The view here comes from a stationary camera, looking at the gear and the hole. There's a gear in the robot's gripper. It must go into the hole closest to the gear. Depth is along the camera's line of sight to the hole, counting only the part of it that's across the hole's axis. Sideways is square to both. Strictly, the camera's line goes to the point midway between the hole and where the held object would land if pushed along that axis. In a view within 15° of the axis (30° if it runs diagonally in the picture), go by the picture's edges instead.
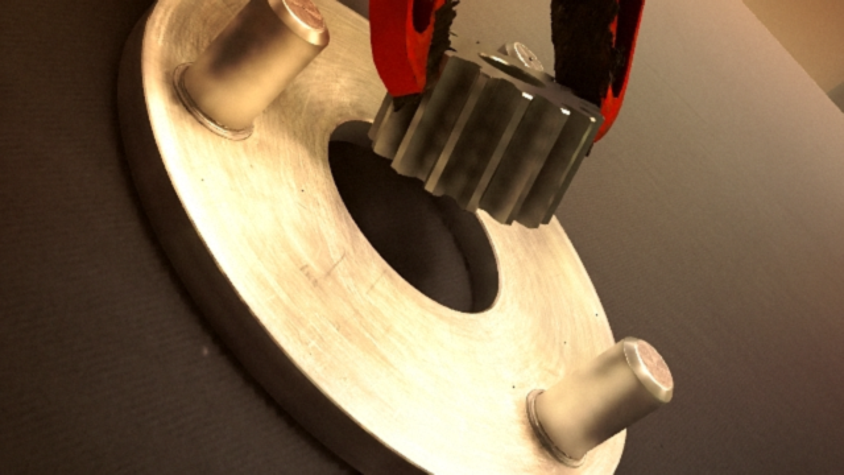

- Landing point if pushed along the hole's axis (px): (420, 209)
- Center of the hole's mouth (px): (419, 212)
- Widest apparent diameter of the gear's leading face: 199 px
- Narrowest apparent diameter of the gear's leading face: 51 px
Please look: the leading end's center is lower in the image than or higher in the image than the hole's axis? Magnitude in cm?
Higher, 0.02 cm
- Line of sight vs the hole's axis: 64 deg
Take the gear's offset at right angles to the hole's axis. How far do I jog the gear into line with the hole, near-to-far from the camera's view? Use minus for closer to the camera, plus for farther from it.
-1.3 mm
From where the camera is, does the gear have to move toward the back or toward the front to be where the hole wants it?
front
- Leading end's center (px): (458, 177)
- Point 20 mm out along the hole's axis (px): (486, 156)
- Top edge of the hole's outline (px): (343, 120)
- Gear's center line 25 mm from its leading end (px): (511, 71)
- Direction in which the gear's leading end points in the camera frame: [-0.42, 0.85, 0.32]
